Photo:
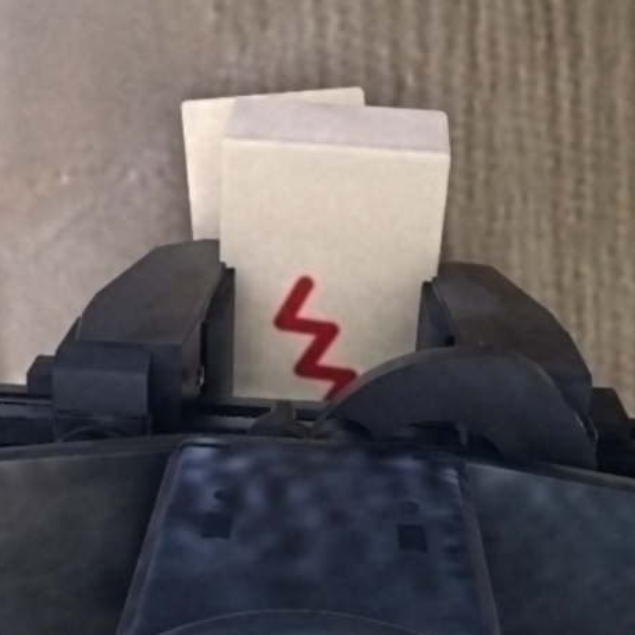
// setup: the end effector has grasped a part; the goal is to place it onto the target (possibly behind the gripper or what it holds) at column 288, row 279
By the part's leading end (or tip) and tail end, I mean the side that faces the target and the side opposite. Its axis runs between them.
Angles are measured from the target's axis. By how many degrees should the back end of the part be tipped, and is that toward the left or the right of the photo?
3.1°, toward the right.

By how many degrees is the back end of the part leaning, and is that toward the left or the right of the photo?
3.1°, toward the left.

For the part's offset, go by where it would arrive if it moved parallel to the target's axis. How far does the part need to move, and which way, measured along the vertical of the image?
0.8 mm toward the top

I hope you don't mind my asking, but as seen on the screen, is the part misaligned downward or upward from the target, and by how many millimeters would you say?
Downward, 0.8 mm

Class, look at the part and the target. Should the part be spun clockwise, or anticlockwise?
anticlockwise

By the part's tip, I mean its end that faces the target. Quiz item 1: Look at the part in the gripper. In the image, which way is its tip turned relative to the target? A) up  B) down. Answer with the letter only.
A

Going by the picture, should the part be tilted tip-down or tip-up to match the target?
tip-down

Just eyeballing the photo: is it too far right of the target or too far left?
It's too far right.

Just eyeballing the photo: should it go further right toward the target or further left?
It should go further left.

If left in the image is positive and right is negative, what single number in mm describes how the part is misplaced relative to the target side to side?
-6.3 mm
